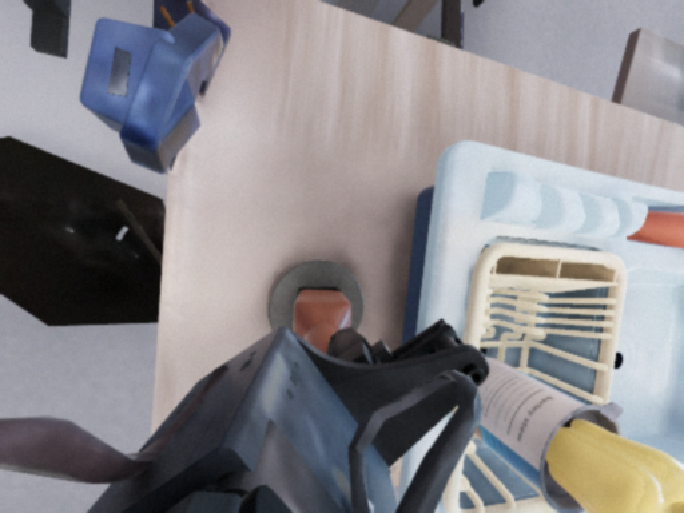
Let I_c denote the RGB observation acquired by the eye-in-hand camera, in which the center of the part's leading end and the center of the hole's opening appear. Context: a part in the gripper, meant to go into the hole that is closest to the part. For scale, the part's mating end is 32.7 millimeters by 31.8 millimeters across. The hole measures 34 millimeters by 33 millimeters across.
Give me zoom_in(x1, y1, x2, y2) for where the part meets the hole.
zoom_in(250, 250, 410, 410)
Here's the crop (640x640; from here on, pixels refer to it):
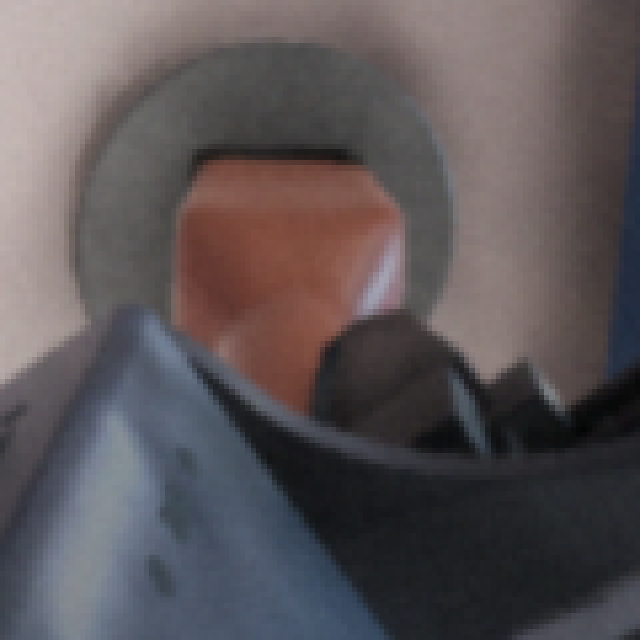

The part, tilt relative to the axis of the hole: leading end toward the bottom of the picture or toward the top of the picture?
Up

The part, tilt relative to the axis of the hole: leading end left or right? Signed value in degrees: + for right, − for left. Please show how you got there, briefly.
Leading end at (283, 244)
50 mm back along its center line: (288, 340)
If it were straight, that would be at (368, 322)
The difference has a component of 77.7 px left
At about 6.7 px/mm, that's 77.7 / 6.7 = 11.6 mm
Its back end leans asin(11.6 / 50) = 13° that way, so its leading end points right
Answer: 13

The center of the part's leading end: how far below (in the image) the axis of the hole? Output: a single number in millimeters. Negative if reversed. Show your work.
Leading end at (283, 244), hole at (274, 235)
Gap along the axis ≈ 7.4 mm
Pushed straight in, it lands at (273, 236)
Its miss has a component of 0.5 px toward the bottom of the picture
Scale that way ≈ 5.28 px/mm
Offset = 0.5 / 5.28 = 0.1 mm
Answer: 0.1

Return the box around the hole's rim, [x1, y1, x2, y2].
[178, 145, 366, 323]

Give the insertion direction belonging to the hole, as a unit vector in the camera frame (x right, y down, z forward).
[-0.31, -0.06, 0.95]

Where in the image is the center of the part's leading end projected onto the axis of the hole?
(284, 244)
